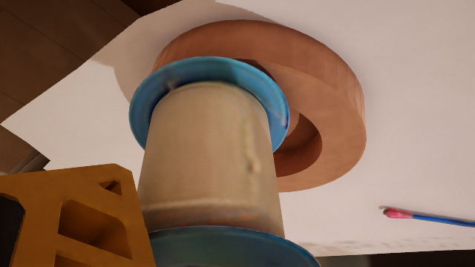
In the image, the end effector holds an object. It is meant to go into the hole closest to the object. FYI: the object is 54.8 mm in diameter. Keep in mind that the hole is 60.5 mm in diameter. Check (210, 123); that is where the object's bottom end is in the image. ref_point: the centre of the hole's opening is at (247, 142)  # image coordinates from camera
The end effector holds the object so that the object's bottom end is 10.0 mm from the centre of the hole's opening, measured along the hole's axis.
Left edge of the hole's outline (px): (176, 128)
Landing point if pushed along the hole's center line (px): (215, 101)
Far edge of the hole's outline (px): (238, 175)

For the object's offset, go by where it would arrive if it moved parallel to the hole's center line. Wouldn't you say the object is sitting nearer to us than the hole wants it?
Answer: Yes

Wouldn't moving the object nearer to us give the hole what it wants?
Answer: No

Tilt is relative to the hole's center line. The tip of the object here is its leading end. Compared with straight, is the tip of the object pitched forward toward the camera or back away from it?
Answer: The tip is pitched back away from the camera.

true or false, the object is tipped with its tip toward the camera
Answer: false

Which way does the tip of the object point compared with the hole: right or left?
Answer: Left

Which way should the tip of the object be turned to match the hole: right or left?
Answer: Right
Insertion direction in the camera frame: [0.16, -0.81, 0.56]
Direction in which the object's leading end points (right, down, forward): [-0.04, -0.70, 0.71]
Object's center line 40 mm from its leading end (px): (208, 225)
